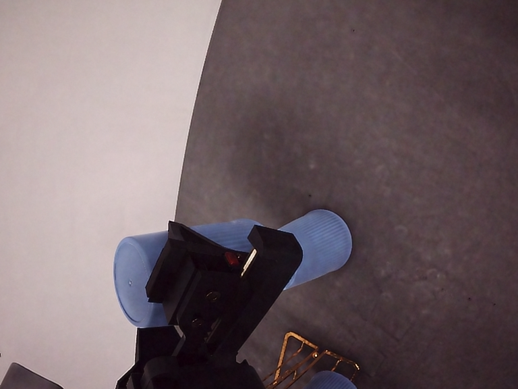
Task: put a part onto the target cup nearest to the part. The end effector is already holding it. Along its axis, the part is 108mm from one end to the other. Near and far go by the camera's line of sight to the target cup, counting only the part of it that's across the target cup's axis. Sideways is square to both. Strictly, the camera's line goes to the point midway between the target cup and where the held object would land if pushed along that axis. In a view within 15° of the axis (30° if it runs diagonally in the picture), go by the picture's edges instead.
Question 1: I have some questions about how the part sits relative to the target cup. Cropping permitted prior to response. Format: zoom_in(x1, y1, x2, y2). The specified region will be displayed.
zoom_in(80, 89, 380, 389)
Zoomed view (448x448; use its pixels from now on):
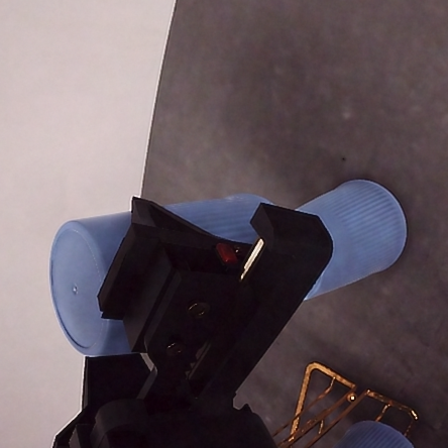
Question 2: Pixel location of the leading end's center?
(244, 264)
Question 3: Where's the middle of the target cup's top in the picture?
(286, 261)
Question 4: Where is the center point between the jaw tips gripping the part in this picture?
(121, 259)
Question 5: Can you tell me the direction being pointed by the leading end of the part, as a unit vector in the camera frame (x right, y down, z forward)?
[0.60, 0.09, 0.79]
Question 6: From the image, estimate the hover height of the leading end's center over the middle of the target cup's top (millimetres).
38.4
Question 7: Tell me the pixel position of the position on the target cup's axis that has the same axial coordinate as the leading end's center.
(246, 278)
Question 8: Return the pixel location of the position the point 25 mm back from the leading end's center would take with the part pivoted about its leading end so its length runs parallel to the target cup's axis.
(212, 276)
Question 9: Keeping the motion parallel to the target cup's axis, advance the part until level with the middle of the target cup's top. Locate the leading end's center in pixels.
(285, 249)
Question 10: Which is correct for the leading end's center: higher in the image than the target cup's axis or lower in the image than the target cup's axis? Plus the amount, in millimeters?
8.2 mm higher
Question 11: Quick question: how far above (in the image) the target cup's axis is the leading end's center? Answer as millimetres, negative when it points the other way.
+8.2
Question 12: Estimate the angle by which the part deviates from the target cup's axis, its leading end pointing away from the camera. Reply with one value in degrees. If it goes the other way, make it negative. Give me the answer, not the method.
+7
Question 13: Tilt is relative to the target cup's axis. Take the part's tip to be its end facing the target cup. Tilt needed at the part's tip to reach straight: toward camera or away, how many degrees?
Toward, 7°
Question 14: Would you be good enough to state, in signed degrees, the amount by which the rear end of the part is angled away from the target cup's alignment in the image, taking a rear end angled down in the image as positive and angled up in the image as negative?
-7°
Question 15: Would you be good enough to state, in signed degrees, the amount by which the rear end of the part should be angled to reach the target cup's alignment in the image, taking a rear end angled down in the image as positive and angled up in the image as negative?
+7°
